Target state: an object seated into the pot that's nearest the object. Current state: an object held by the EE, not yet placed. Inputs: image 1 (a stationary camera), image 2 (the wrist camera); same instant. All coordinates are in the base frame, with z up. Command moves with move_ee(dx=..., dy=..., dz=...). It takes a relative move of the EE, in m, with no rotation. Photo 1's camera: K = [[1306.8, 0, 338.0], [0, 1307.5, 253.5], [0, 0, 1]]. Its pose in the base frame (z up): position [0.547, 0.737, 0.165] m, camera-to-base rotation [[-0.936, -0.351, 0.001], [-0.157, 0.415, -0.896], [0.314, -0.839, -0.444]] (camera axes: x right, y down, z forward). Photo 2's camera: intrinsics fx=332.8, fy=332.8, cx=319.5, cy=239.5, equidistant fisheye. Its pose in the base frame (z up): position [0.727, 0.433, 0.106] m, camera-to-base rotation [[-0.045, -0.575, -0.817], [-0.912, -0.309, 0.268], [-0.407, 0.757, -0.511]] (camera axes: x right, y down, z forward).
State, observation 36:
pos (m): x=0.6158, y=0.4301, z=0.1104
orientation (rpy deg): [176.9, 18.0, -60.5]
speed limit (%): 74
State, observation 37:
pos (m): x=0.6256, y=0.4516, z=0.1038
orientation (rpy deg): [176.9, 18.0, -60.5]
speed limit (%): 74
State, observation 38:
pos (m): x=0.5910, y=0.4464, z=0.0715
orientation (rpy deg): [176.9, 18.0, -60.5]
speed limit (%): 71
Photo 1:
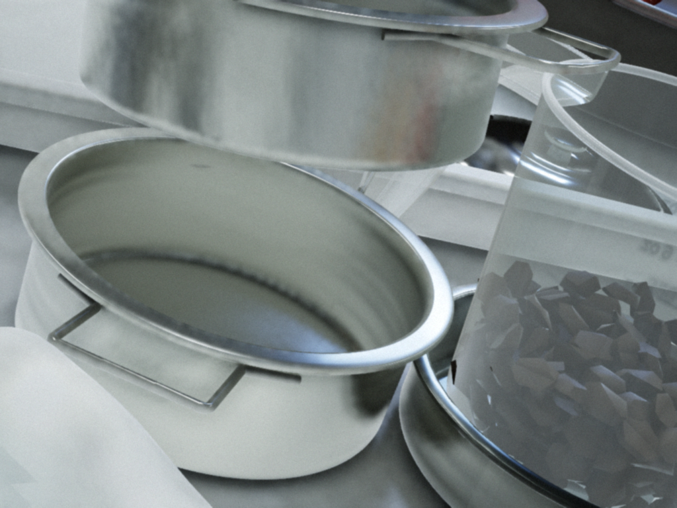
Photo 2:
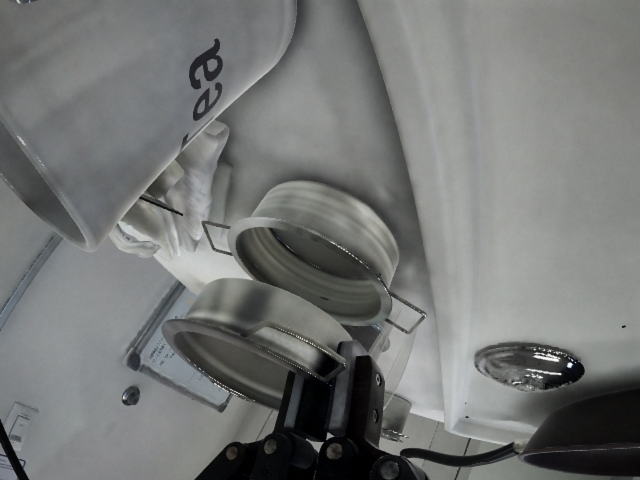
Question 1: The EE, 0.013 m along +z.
move_ee(dx=0.0000, dy=0.0000, dz=0.0130)
